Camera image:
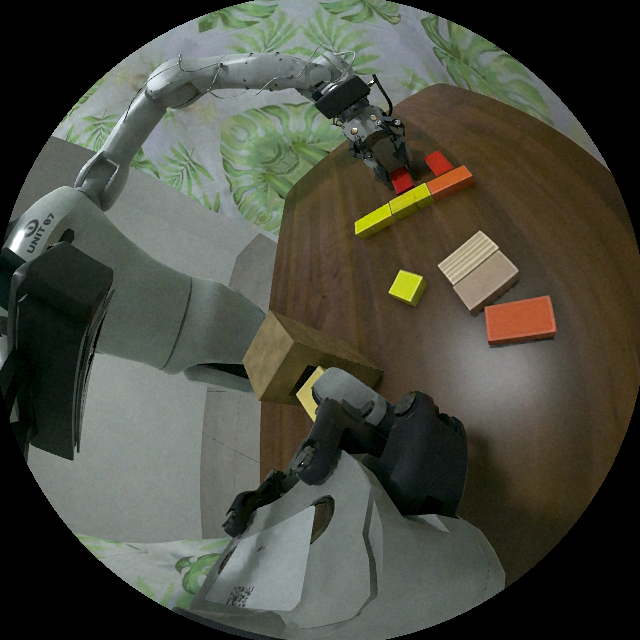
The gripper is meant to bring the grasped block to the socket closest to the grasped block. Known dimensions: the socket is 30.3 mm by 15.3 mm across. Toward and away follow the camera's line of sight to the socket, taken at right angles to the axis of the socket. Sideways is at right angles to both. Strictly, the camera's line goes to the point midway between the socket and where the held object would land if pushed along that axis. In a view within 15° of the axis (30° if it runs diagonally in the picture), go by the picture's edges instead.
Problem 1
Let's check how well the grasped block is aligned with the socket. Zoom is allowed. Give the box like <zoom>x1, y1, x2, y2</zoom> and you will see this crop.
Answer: <zoom>260, 330, 360, 430</zoom>
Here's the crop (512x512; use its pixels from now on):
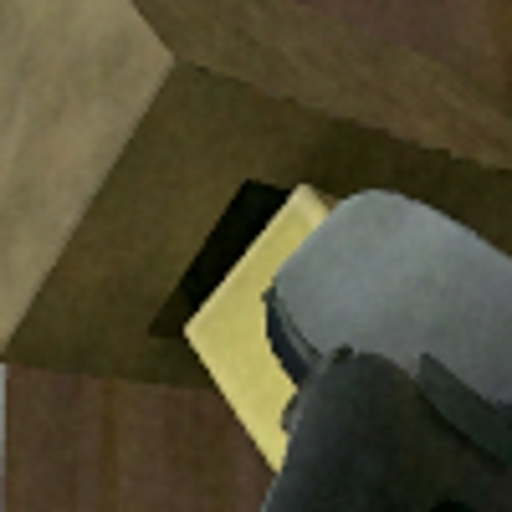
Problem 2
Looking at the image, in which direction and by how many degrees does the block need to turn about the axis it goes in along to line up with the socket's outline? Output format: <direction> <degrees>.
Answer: counterclockwise 8
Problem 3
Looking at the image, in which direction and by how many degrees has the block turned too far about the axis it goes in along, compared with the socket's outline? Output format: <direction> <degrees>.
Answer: clockwise 8
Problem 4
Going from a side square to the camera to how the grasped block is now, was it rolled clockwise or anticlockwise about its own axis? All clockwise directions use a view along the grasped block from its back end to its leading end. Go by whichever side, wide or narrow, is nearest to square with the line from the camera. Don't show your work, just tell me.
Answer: Anticlockwise
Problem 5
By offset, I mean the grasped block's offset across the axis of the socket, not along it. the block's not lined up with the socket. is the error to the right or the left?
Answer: to the right
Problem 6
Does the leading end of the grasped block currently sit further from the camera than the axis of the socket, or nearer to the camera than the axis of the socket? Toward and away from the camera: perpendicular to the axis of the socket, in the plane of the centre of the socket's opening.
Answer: Further
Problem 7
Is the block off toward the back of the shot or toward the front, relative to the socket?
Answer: Toward the back
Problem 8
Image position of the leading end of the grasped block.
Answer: (271, 270)
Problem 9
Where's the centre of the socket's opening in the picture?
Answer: (232, 267)
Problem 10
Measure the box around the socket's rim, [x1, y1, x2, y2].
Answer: [143, 177, 320, 346]
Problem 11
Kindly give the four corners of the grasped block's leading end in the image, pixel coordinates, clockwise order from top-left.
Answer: (300, 179), (362, 210), (245, 351), (180, 329)
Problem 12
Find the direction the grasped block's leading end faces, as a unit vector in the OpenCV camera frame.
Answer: [-0.47, -0.40, 0.78]
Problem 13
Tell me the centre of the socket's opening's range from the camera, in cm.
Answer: 17.5 cm
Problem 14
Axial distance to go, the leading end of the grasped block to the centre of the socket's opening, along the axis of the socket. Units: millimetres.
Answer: 3.0 mm
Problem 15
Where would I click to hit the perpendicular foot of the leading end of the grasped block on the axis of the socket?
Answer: (241, 280)
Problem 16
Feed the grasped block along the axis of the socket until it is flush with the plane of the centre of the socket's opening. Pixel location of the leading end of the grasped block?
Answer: (262, 257)
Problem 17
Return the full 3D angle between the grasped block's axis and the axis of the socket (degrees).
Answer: 2 deg
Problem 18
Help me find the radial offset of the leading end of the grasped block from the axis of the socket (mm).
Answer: 5.2 mm
